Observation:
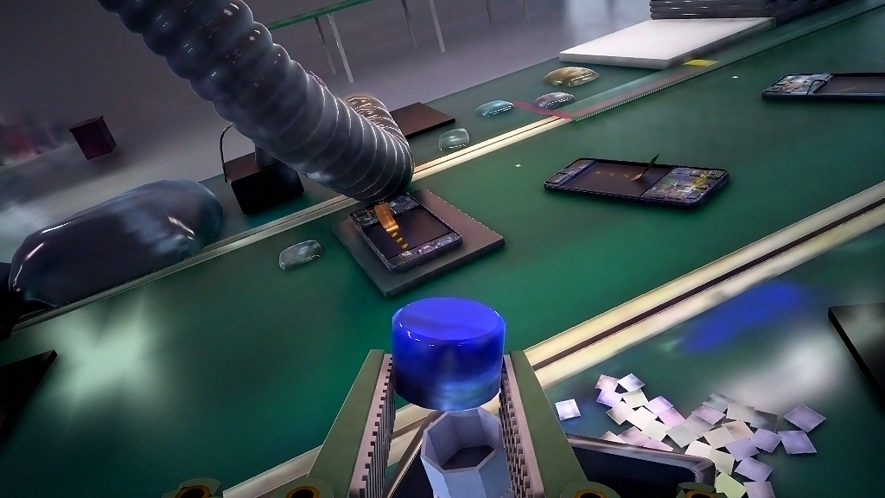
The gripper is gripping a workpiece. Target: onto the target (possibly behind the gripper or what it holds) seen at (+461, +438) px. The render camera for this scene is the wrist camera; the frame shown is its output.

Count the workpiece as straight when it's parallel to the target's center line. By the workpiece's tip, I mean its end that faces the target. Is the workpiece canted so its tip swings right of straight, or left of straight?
Left

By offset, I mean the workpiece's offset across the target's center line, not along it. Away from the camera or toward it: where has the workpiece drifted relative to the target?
Away from it

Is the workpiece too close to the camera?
No.

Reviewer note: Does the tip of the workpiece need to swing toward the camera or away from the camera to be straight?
The tip needs to swing 6.6° away from the camera.

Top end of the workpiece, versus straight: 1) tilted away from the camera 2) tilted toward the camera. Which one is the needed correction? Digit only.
2

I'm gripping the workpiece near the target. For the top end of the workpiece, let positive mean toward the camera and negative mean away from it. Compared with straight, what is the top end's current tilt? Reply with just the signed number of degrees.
-6.6
